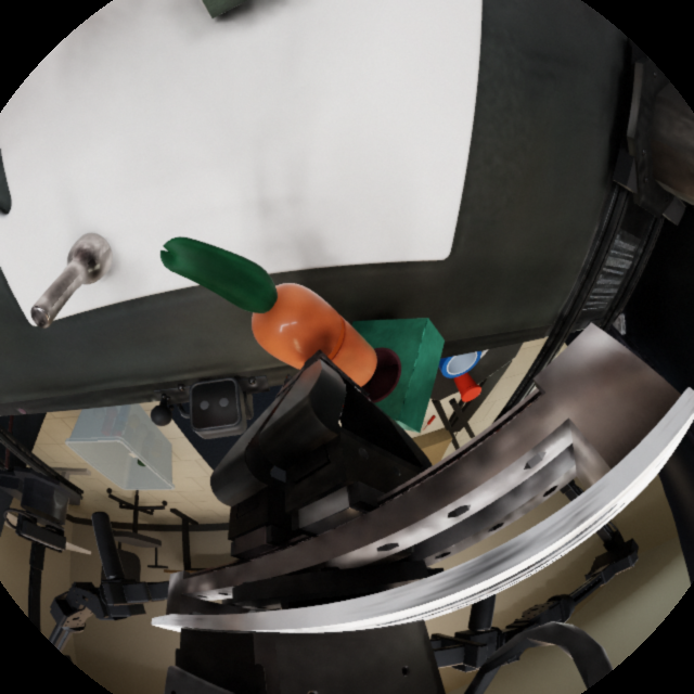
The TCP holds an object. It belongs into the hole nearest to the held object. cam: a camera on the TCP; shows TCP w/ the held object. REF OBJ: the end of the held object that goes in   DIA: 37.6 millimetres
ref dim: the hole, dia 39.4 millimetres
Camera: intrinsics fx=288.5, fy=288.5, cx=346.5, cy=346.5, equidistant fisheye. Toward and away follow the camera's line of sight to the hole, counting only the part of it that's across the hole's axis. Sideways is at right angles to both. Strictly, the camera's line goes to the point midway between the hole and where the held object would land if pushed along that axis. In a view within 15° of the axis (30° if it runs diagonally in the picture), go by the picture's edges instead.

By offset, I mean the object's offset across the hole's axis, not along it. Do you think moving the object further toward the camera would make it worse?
No

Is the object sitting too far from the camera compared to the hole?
Yes

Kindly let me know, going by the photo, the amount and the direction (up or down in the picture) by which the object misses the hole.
Down, 3 mm

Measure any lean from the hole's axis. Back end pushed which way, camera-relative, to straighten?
Away from the camera.

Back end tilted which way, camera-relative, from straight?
Toward the camera.
